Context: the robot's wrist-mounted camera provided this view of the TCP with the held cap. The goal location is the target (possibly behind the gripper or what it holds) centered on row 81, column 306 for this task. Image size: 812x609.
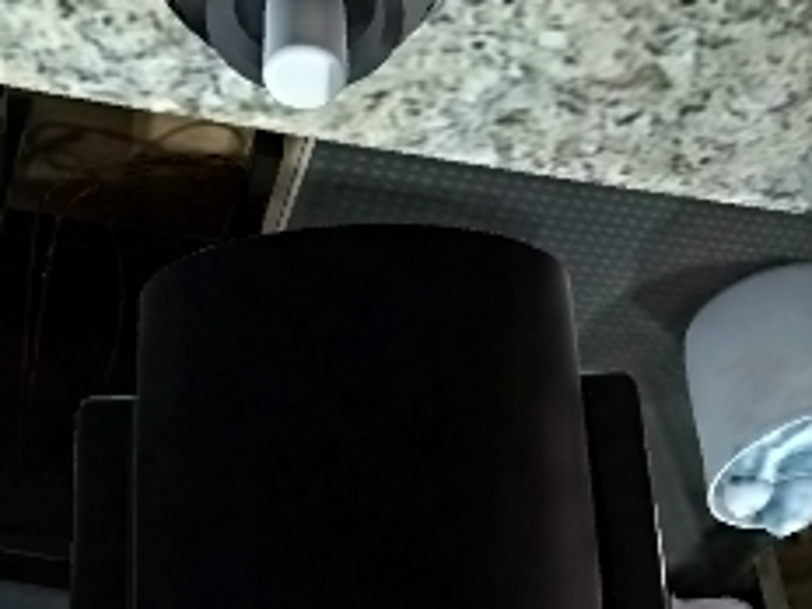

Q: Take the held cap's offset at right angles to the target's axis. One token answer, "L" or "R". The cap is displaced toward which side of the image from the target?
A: R
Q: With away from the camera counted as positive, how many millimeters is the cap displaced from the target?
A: 3.9 mm
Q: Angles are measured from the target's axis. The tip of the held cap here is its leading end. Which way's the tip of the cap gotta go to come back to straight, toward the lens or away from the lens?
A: Away
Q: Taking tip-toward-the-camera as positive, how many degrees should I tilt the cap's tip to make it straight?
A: -19 degrees
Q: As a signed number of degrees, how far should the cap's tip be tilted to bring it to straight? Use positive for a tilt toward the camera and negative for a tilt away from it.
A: -19°
